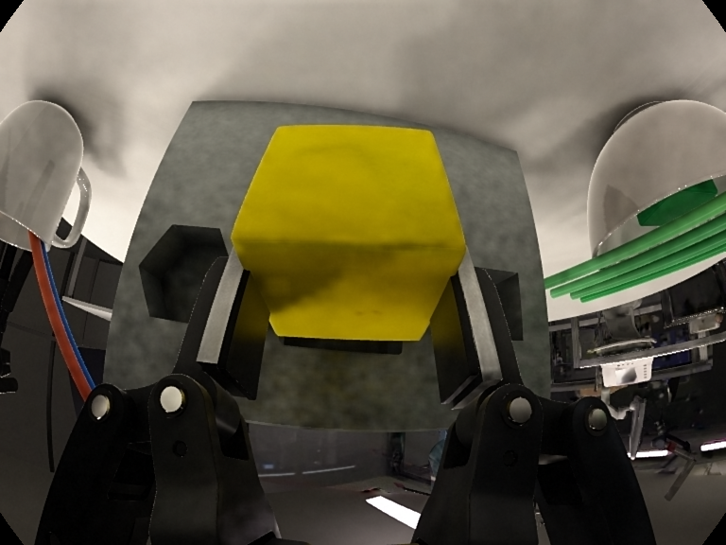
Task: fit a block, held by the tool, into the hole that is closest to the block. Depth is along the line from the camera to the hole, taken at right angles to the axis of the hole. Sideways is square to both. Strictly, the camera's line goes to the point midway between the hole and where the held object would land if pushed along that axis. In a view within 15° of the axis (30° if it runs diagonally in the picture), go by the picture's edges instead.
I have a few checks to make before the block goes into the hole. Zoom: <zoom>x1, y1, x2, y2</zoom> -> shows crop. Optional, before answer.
<zoom>190, 140, 460, 410</zoom>
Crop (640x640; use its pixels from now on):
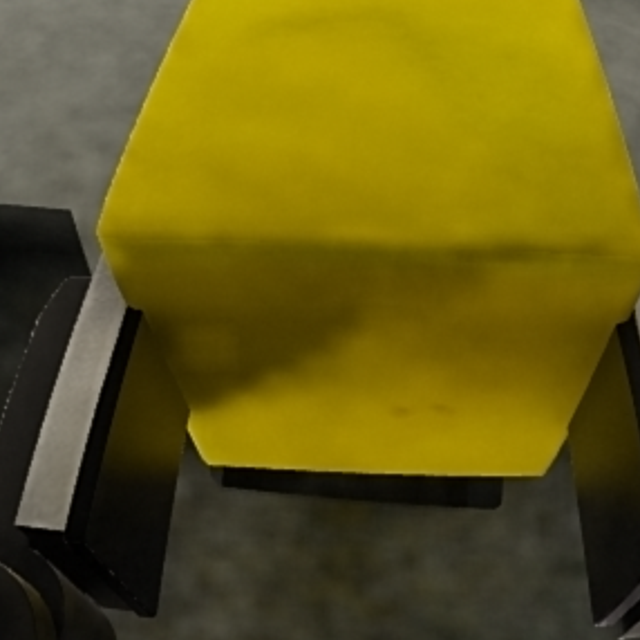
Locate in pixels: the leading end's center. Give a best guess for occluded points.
[377, 329]
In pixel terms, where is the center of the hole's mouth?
[367, 356]
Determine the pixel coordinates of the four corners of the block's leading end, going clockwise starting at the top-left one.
[247, 211], [520, 219], [545, 479], [200, 468]
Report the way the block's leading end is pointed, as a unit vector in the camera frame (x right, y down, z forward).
[-0.04, 0.57, 0.82]
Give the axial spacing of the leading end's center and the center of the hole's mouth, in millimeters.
15
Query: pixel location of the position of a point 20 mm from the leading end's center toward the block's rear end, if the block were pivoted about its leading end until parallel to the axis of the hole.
[398, 285]
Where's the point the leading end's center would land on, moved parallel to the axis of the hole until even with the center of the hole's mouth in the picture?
[366, 354]
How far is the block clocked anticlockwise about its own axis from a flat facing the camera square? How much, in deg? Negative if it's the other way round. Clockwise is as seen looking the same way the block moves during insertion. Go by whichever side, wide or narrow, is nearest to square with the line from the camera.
-2.3
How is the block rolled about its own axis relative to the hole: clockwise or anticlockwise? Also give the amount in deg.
0.7° anticlockwise
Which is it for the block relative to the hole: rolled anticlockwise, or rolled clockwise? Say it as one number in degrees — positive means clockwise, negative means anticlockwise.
-0.7
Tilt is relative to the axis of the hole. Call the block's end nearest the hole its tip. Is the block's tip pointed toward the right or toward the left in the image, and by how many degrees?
Toward the right, 13.4°
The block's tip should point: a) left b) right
a
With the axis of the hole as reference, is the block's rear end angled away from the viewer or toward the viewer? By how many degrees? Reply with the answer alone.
12.5° away
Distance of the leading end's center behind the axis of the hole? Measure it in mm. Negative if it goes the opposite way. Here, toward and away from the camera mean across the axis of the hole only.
0
